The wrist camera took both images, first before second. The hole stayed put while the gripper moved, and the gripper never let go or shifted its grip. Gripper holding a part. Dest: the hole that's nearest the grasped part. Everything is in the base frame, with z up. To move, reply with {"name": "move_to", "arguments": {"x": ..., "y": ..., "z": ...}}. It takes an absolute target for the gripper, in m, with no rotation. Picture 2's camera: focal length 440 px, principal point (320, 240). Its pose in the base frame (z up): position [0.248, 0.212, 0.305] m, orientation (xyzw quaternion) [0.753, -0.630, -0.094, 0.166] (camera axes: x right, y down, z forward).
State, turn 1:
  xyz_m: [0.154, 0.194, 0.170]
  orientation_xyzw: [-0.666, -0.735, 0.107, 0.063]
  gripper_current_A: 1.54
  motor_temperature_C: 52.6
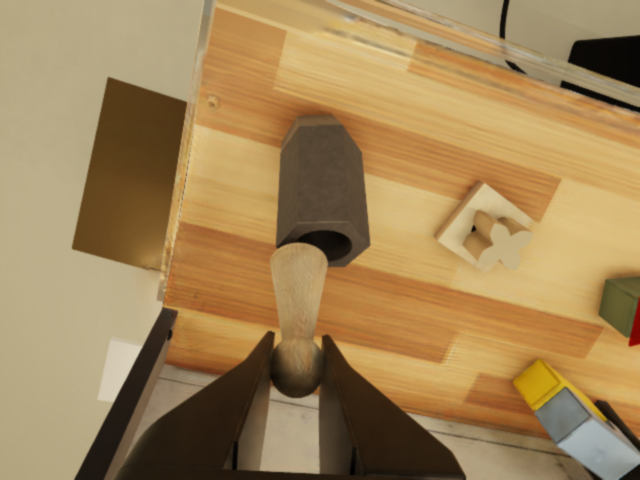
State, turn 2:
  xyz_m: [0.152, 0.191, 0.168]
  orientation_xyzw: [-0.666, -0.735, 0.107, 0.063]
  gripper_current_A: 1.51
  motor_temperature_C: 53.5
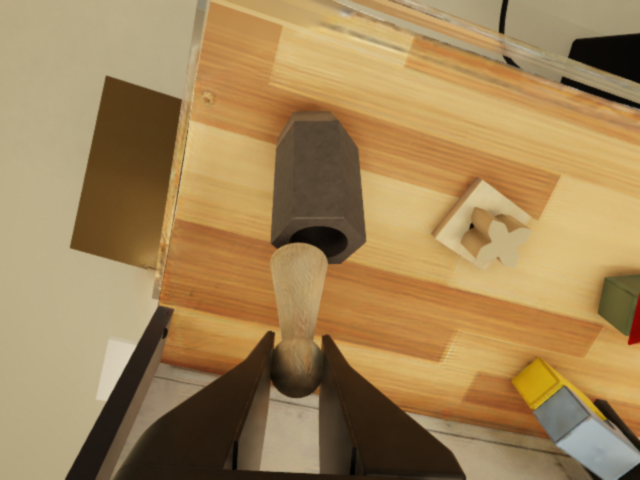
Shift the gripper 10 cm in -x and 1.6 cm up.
{"name": "move_to", "arguments": {"x": 0.052, "y": 0.191, "z": 0.184}}
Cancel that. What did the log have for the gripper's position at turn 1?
[0.154, 0.194, 0.170]
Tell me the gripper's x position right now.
0.152
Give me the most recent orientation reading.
[-0.666, -0.735, 0.107, 0.063]
